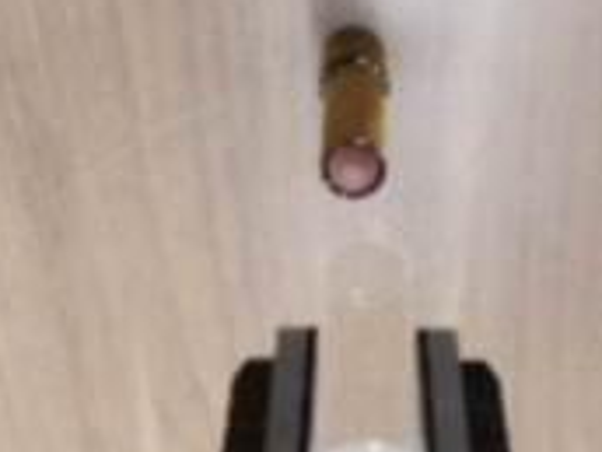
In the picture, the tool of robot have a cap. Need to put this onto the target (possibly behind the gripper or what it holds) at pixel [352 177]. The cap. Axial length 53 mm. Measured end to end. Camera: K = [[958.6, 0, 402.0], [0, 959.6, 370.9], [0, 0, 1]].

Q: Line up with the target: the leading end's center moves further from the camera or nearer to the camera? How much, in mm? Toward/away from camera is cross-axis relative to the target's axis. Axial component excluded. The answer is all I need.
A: Further, 0.1 mm
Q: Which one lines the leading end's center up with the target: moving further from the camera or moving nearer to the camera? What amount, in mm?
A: Further, 0.1 mm
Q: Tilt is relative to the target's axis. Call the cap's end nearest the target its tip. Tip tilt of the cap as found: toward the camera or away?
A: As found, the tip is tilted 6° toward the camera.
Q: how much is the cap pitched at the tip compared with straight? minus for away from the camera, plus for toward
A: +6°
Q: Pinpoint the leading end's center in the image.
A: (364, 259)
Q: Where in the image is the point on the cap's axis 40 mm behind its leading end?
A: (366, 417)
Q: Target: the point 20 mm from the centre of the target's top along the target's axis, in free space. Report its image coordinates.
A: (352, 228)
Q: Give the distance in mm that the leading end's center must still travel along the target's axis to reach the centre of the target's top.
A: 31.3 mm
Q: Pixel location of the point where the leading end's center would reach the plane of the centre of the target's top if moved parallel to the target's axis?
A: (363, 177)
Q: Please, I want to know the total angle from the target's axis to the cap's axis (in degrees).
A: 6°
